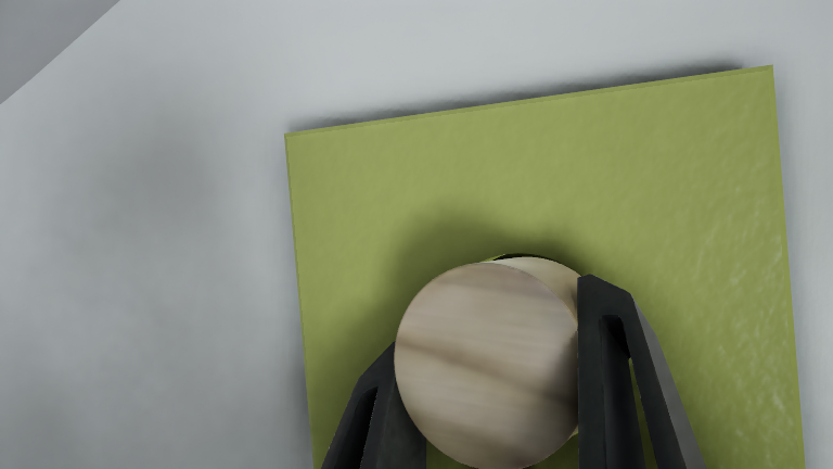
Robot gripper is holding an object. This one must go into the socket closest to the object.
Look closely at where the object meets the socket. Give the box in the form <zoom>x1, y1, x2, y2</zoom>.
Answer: <zoom>300, 19, 750, 469</zoom>
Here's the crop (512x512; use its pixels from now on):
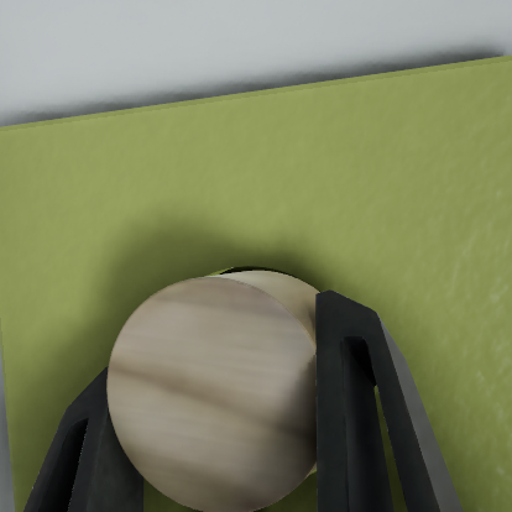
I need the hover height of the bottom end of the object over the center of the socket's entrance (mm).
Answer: 9.2
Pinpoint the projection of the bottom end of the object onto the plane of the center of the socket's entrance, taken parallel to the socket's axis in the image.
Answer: (273, 362)
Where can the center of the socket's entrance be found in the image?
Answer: (251, 376)
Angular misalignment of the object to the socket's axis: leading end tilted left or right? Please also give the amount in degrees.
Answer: 4.6° right
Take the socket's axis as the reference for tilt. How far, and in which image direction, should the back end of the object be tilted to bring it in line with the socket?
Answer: 4.6° to the right
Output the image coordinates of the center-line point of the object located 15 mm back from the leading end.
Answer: (227, 388)
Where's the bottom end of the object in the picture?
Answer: (260, 372)
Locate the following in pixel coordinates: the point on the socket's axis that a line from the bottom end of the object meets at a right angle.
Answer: (237, 387)
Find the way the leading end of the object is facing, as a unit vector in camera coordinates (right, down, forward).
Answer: [0.43, -0.02, 0.90]
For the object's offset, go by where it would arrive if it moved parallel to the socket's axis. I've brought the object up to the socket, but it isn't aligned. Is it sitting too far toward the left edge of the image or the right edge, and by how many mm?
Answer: The right edge, 3.6 mm
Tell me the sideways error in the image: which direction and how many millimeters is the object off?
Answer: Right, 3.6 mm
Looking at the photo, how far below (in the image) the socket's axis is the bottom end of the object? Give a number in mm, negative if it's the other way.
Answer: -2.5
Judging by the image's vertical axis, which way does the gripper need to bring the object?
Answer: Down
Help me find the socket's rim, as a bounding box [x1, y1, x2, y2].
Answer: [148, 267, 363, 485]
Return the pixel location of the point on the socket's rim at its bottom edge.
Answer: (251, 485)
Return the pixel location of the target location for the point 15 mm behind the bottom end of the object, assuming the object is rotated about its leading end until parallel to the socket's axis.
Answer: (236, 391)
